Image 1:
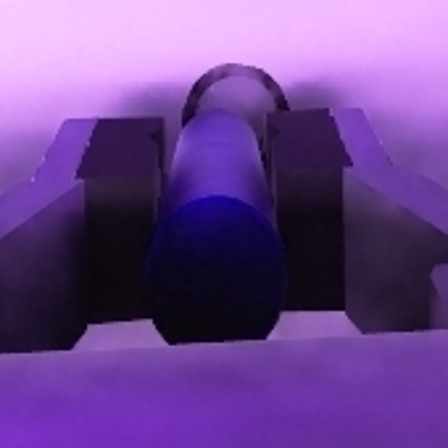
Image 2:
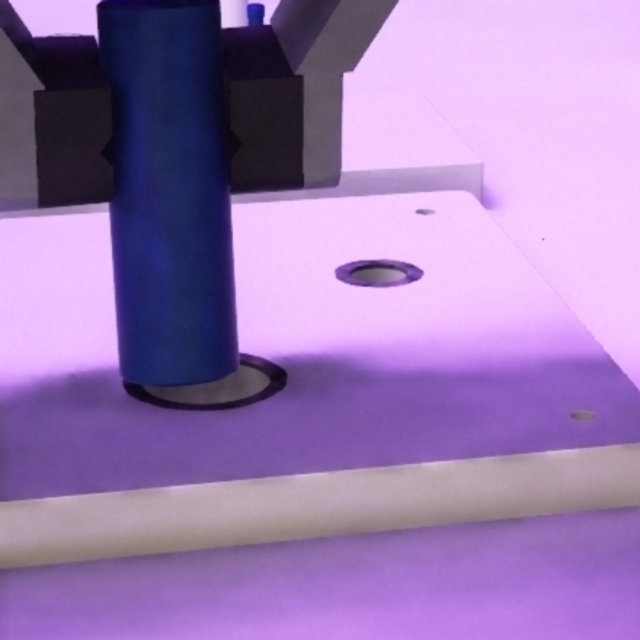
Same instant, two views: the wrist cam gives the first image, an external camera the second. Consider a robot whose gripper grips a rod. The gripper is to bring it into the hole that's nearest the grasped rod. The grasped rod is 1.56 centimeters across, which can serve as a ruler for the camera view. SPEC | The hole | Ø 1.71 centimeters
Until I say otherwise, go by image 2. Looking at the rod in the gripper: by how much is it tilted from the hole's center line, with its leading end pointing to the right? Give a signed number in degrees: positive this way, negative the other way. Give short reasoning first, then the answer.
Leading end at (179, 372)
30 mm back along its center line: (166, 146)
If it were straight, that would be at (173, 152)
The difference has a component of 6.4 px to the left
At about 7.91 px/mm, that's 6.4 / 7.91 = 0.8 mm
Its rear end leans asin(0.8 / 30) = 2° that way, so its leading end points to the right
Answer: 2

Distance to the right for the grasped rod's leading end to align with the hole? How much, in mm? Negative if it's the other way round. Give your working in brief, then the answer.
Leading end at (179, 372), hole at (206, 379)
Gap along the axis ≈ 3.1 mm
Pushed straight in, it lands at (180, 394)
Its miss has a component of 26.0 px to the left
Scale that way ≈ 7.62 px/mm
Offset = 26.0 / 7.62 = 3.4 mm
Answer: 3.4

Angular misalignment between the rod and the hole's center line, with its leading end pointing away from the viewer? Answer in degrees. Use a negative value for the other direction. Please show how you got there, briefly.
If it were straight, the rod would be seen about 69° from end-on
It's seen about 76° from end-on
Its rear end leans 76 - 69 = 7° away from the viewer, so its leading end points toward the viewer
Answer: -7

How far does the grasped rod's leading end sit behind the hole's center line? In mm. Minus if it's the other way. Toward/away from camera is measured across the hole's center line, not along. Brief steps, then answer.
Image 2: leading end at (179, 372), hole at (206, 379)
Image 1: leading end at (217, 151), hole at (236, 120)
Let g be the gap along the axis, d the offset away from image 2's camera, and s the offset to the right in image 2
s ≈ -3.4 mm
In image 2 it looks 1.1 mm out along the axis: 0.93 g + 0.36 d = 1.1
In image 1 it looks 4.7 mm out along the axis: 0.33 g - 0.92 d + 0.22 s = 4.7
Solving: g = 3.1 mm, d = -4.8 mm
Answer: -4.8
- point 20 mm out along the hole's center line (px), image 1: (242, 165)
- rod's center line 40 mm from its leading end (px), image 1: (216, 243)
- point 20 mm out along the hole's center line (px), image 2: (202, 237)
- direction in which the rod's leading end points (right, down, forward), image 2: [0.02, 0.98, 0.21]
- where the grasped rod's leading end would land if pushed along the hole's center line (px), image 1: (217, 145)
